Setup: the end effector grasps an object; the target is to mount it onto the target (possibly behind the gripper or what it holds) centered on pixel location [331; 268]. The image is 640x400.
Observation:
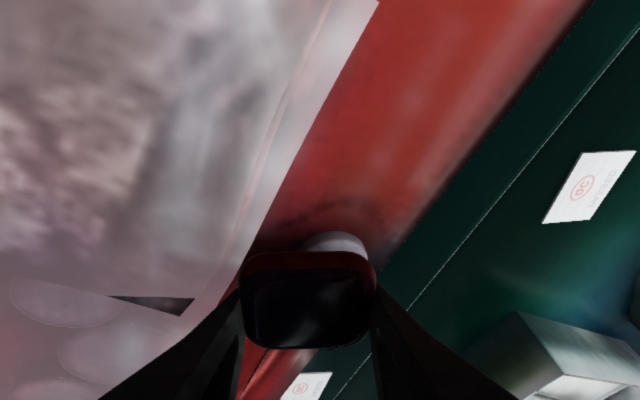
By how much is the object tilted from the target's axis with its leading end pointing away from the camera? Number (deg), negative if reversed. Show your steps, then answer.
If it were straight, the object would be seen about 52° from end-on
It's seen about 46° from end-on
Its tail end leans 52 - 46 = 6° closer to the camera, so its leading end points farther from the camera
Answer: 6

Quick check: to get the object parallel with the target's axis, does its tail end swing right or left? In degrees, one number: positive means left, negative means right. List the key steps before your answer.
Leading end at (307, 288)
10 mm back along its center line: (307, 311)
If it were straight, that would be at (312, 313)
The difference has a component of 3.9 px left
At about 3.1 px/mm, that's 3.9 / 3.1 = 1.3 mm
Its tail end leans asin(1.3 / 10) = 7° that way, so its leading end points right
Answer: -7

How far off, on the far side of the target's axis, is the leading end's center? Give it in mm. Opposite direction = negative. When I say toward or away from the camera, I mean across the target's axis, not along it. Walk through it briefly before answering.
Leading end at (307, 288), target at (331, 268)
Gap along the axis ≈ 12.2 mm
Pushed straight on, it lands at (302, 262)
Its miss has a component of 12.4 px closer to the camera
Scale that way ≈ 1.75 px/mm
Offset = 12.4 / 1.75 = 7.1 mm
Answer: -7.1

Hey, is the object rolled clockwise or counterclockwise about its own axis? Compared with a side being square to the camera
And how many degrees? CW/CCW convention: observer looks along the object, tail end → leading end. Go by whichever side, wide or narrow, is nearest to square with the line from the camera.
0°
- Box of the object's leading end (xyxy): [245, 247, 369, 323]
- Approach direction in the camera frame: [-0.18, -0.58, 0.79]
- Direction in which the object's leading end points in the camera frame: [-0.04, -0.52, 0.86]
